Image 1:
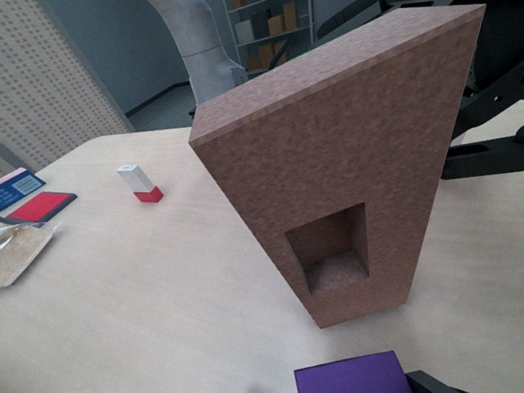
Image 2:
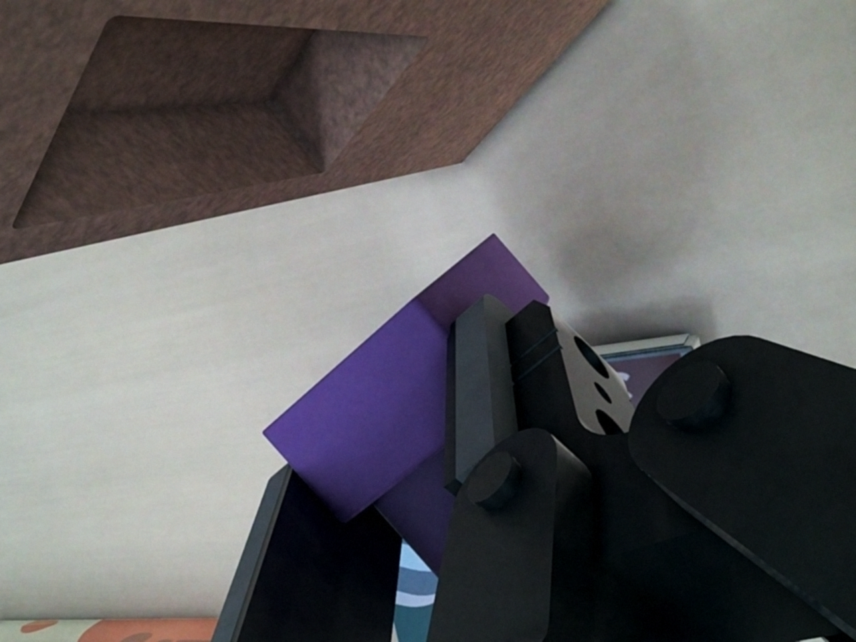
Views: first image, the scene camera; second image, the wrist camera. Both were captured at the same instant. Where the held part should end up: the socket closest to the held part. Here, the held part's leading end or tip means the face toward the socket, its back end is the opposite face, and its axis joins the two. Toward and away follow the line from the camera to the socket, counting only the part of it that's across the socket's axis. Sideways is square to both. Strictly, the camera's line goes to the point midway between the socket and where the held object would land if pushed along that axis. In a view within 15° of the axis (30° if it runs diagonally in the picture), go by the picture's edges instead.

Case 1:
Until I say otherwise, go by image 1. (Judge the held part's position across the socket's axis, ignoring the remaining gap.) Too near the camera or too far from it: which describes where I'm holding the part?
Too far from it.

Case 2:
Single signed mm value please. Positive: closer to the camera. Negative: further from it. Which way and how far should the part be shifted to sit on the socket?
22

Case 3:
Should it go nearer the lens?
Yes

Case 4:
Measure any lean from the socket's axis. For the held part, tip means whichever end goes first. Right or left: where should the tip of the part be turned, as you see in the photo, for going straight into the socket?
left

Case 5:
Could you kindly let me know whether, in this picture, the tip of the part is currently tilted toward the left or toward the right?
The tip is tilted toward the right.

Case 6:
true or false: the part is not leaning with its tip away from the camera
true

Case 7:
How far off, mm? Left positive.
17 mm
